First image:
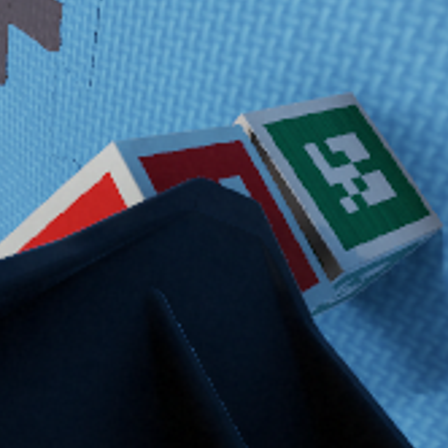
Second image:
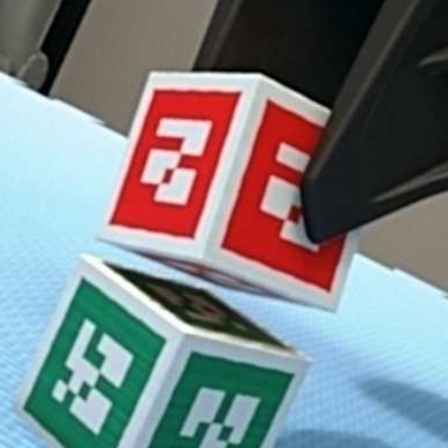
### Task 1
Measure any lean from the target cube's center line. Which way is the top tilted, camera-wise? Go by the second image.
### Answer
Away from the camera.
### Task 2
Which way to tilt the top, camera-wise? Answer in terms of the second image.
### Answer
Toward the camera.
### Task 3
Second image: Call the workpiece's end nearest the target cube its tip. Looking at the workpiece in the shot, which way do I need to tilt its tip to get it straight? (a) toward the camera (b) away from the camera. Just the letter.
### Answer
b
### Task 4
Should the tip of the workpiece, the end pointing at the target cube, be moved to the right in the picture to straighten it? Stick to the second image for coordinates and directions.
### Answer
No
